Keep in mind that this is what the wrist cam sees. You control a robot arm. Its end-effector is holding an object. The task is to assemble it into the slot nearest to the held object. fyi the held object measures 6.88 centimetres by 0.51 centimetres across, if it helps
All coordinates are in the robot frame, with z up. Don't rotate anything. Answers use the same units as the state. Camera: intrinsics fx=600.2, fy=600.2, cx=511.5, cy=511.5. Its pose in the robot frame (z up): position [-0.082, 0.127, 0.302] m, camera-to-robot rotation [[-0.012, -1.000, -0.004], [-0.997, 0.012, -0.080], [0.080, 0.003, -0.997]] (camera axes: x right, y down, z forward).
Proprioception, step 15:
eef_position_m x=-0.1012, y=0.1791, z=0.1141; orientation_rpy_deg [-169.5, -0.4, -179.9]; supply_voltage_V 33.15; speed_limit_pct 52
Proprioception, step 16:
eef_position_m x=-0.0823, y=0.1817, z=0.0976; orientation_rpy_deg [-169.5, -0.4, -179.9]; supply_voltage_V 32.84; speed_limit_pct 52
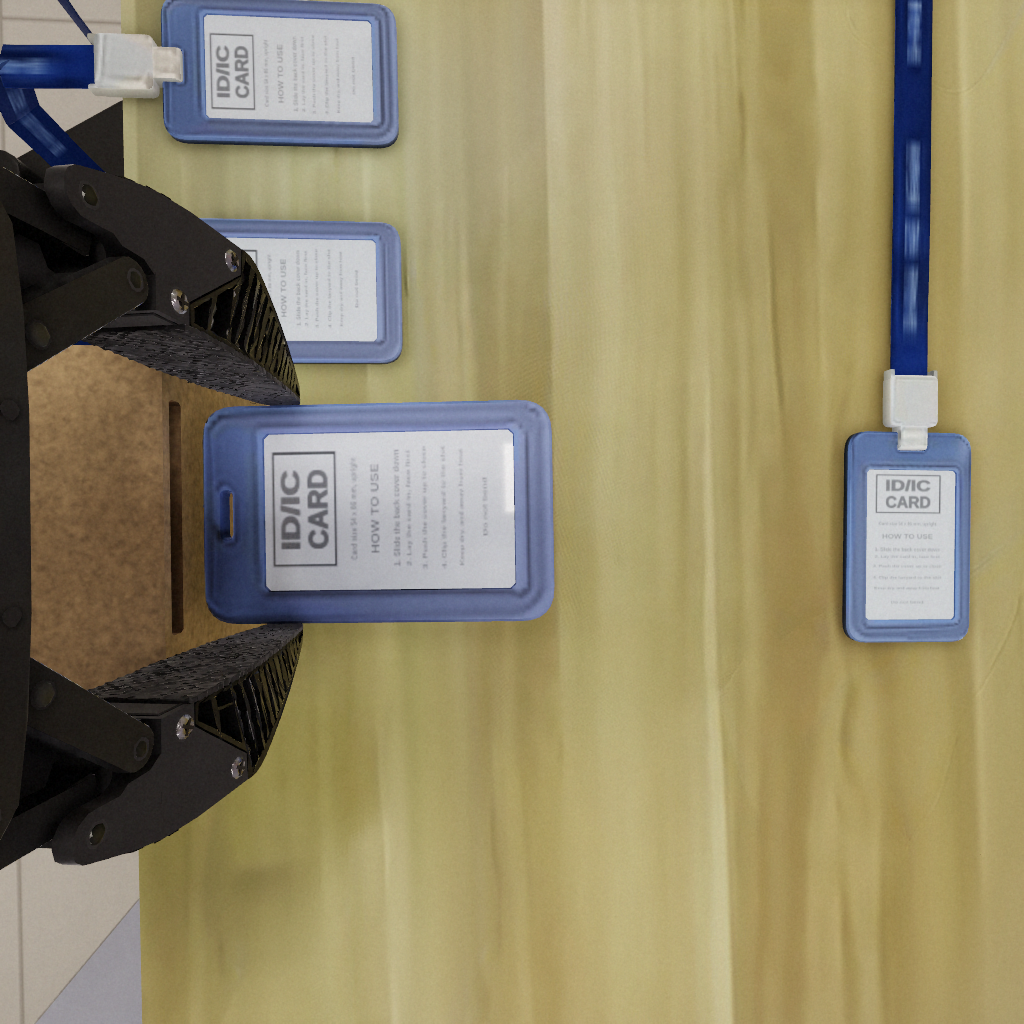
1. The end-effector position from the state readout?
x=-0.0823, y=0.1817, z=0.0976

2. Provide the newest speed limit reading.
52%

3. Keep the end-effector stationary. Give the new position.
x=-0.0823, y=0.1817, z=0.0976
